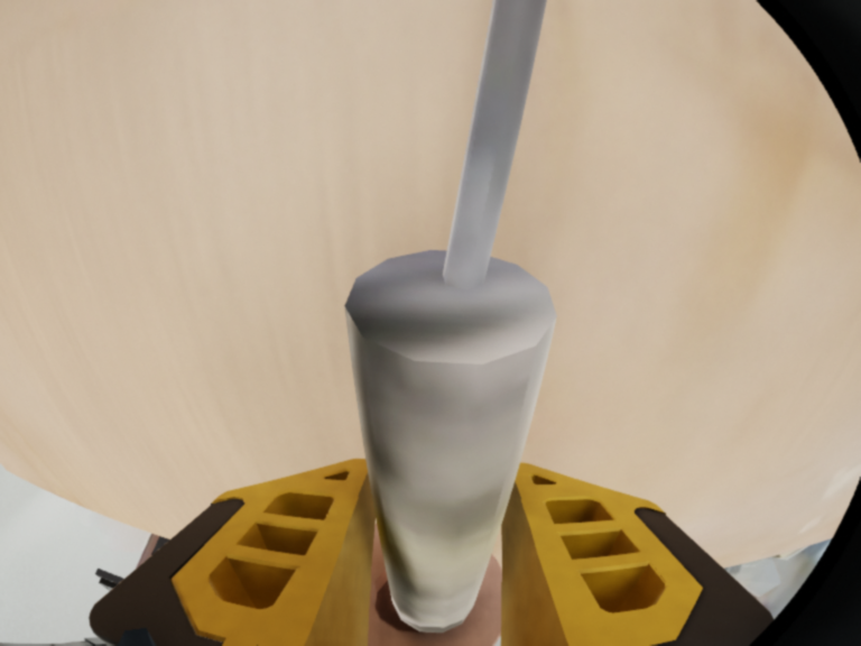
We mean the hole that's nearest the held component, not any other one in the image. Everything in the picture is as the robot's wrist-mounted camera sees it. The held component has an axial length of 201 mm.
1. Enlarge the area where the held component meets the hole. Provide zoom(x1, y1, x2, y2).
zoom(290, 366, 570, 646)
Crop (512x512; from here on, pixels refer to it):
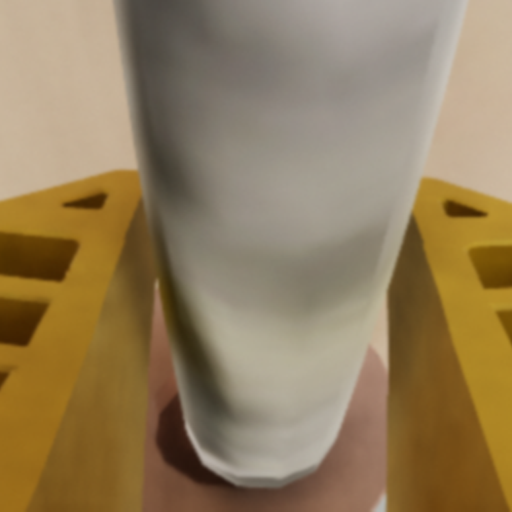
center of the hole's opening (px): [225, 418]
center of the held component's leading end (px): [262, 420]
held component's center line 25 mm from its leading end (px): [268, 373]
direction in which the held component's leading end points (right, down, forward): [-0.03, 0.81, 0.58]
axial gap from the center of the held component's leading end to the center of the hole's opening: 2 mm
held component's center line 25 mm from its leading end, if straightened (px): [266, 370]
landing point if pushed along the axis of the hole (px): [261, 424]
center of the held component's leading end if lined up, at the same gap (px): [225, 415]

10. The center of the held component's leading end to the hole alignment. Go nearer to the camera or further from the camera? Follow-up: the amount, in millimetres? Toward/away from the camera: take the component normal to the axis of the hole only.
further, 1 mm

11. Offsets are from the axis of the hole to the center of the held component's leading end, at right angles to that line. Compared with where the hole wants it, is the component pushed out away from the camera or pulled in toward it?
Pulled in

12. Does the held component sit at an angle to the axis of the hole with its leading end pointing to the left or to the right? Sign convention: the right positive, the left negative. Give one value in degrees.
-1

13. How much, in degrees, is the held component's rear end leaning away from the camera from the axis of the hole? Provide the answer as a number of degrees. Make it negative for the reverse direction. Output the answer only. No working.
-1

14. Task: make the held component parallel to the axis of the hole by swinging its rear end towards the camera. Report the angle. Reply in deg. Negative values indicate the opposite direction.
-1

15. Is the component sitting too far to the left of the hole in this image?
No
